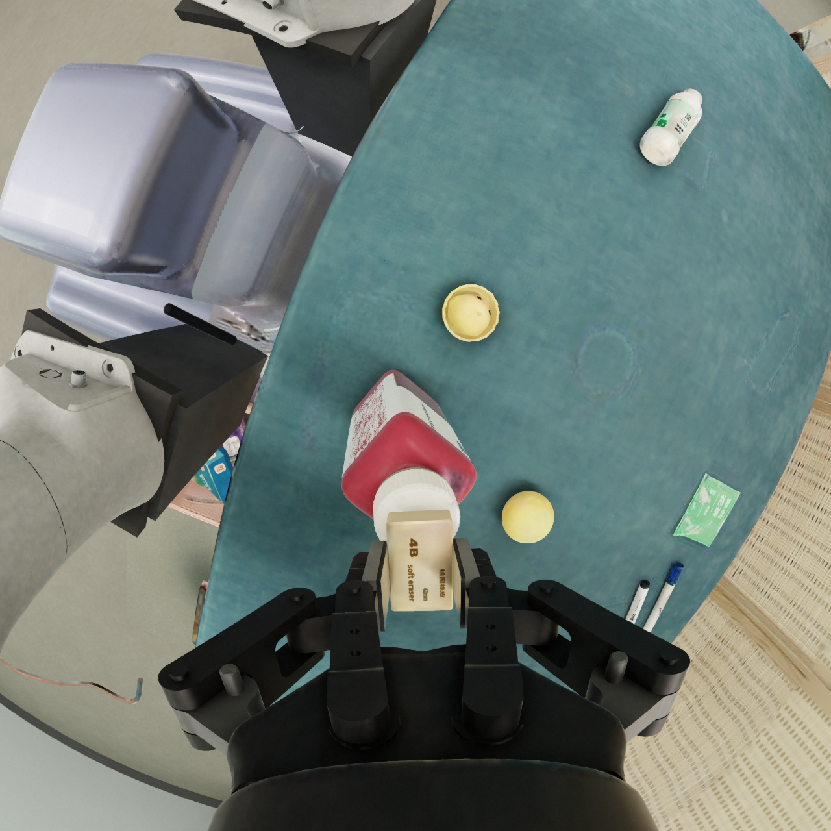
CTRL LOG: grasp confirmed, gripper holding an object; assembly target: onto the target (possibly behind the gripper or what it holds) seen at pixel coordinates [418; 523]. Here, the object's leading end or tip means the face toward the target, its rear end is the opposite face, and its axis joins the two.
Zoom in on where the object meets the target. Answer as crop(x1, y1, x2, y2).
crop(290, 440, 480, 630)
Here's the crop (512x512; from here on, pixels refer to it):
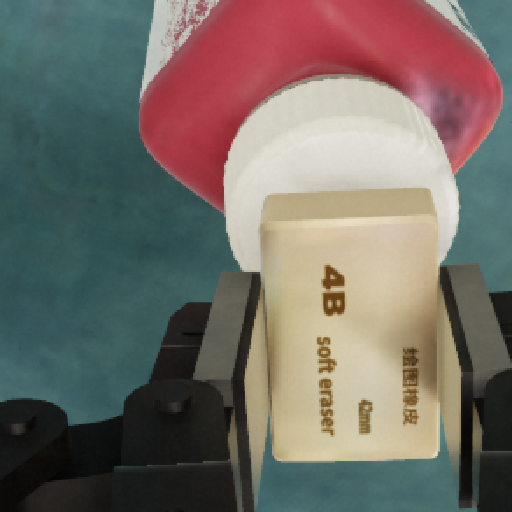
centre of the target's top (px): (345, 225)
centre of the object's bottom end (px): (351, 312)
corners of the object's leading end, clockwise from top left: (262, 192), (432, 186), (433, 420), (276, 425)
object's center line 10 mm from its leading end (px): (352, 341)
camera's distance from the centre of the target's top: 18.7 cm
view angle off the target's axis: 33°
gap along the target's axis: 11.0 mm
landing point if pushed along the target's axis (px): (344, 275)

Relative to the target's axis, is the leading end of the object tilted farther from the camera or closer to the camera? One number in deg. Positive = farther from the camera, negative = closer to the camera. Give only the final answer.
11

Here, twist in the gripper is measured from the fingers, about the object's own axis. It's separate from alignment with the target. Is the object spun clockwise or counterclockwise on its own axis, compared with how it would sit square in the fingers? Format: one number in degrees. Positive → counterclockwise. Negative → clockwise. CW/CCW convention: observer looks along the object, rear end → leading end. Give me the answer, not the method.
0

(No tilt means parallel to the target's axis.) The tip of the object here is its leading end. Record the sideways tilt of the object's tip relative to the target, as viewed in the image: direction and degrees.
Right, 4°

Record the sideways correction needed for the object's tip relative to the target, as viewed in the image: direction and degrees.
Left, 4°

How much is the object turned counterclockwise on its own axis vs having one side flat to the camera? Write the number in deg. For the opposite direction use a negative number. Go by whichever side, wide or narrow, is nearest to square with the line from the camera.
1

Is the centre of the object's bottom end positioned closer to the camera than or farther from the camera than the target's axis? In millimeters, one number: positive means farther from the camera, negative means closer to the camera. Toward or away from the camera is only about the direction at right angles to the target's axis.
10.2

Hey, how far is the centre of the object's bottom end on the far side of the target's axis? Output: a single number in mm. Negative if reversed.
10.2

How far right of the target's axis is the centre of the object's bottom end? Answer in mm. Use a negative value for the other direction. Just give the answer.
-1.9

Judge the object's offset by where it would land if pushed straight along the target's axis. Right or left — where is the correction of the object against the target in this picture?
Right
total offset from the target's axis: 10.3 mm
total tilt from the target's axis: 11°
